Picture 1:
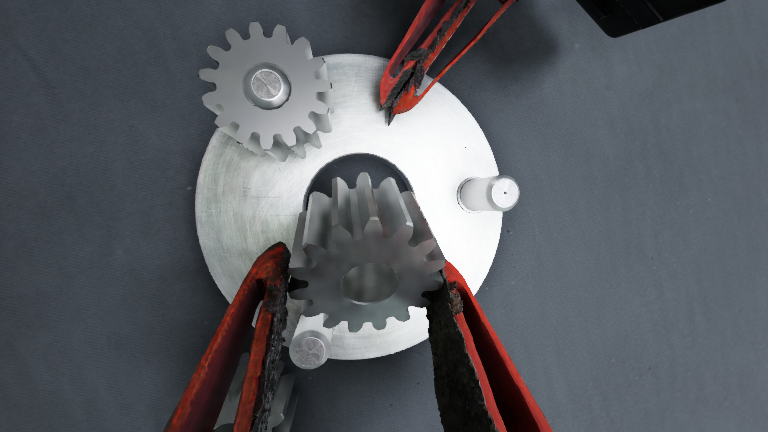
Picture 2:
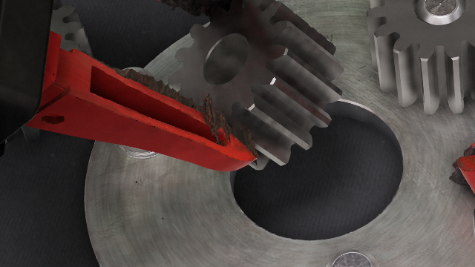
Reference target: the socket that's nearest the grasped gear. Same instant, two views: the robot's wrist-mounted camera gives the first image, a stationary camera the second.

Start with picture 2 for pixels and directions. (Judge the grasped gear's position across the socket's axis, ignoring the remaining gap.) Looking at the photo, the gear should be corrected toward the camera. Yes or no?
Yes

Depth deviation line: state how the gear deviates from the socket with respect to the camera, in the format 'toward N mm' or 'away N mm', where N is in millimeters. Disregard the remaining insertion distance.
away 2.2 mm

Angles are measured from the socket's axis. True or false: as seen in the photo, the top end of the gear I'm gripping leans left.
True

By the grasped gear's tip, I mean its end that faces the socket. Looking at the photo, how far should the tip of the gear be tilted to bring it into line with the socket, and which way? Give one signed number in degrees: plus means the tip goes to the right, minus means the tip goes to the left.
-31°

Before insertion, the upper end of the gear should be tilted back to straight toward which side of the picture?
Right

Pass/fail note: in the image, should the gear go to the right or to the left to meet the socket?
To the right
